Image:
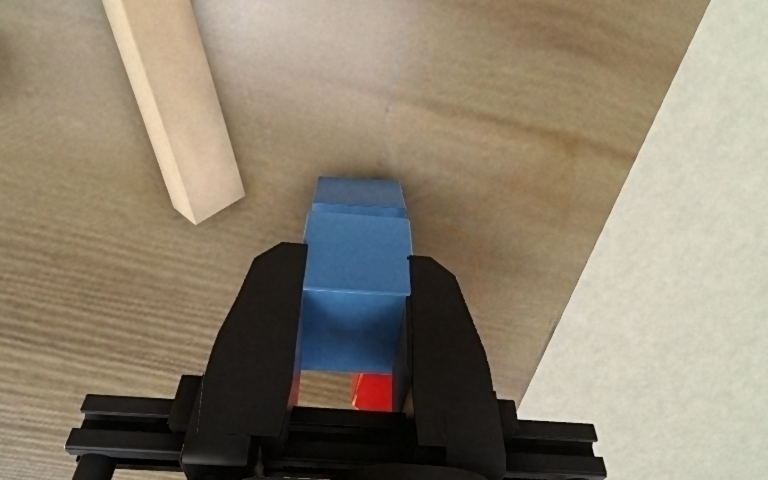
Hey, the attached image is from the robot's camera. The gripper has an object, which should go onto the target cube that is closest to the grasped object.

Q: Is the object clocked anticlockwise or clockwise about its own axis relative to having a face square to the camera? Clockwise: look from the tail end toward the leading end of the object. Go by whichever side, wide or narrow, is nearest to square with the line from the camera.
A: clockwise
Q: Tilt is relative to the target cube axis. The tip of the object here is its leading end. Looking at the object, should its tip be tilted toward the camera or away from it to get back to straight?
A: away
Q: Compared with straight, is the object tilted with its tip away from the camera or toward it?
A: It's tilted with its tip toward the camera.
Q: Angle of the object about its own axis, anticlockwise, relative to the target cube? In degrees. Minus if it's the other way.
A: -1
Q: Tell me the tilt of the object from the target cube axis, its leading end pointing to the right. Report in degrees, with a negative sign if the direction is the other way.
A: +2
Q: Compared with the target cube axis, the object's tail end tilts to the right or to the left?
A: left
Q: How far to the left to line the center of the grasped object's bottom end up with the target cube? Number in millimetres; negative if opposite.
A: -0.4
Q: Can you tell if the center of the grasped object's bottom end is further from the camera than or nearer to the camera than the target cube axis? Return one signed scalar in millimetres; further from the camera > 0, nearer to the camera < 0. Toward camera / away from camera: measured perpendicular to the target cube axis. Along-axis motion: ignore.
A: -6.8
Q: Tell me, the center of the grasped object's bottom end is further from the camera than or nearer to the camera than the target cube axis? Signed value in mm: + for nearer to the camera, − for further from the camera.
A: +6.8
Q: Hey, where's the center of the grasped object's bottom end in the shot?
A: (355, 255)
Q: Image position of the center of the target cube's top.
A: (356, 249)
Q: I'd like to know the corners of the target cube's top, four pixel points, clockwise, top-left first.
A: (311, 202), (406, 207), (398, 293), (309, 289)
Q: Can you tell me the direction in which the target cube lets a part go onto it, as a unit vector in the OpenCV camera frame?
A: [-0.05, -0.40, 0.91]
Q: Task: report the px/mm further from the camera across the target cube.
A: 2.9
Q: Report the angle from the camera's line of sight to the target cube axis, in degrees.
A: 25 deg
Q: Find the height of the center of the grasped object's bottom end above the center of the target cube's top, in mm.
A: 18.3 mm
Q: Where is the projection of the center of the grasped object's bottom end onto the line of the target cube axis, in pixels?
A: (356, 276)
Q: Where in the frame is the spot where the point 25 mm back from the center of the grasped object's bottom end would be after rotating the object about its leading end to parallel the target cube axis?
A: (355, 300)
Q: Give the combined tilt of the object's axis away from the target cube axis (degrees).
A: 14 deg
